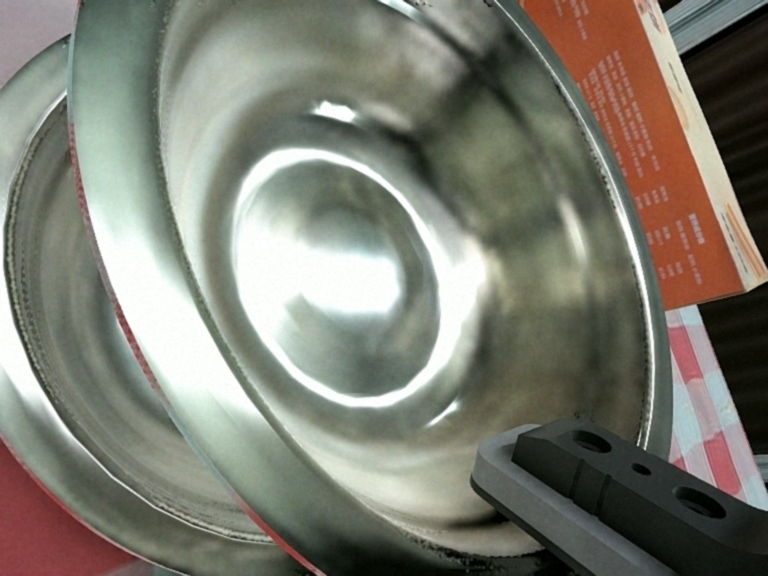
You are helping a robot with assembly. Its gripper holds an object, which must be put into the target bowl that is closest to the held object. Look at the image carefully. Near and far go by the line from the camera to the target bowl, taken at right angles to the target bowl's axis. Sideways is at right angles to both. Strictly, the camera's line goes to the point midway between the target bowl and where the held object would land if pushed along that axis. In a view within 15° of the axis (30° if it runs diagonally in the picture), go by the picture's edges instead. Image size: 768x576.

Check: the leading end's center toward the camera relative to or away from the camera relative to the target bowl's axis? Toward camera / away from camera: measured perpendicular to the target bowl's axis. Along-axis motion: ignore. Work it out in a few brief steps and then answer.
Leading end at (355, 273), target bowl at (320, 266)
Gap along the axis ≈ 2.2 mm
Pushed straight in, it lands at (350, 275)
Its miss has a component of 20.8 px away from the camera
Scale that way ≈ 3.14 px/mm
Offset = 20.8 / 3.14 = 6.6 mm
Answer: away
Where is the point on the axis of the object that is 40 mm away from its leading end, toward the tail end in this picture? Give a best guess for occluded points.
(480, 206)
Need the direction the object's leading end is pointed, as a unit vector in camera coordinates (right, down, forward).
[-0.63, 0.29, 0.72]
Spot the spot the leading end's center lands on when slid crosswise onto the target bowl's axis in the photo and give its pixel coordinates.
(325, 263)
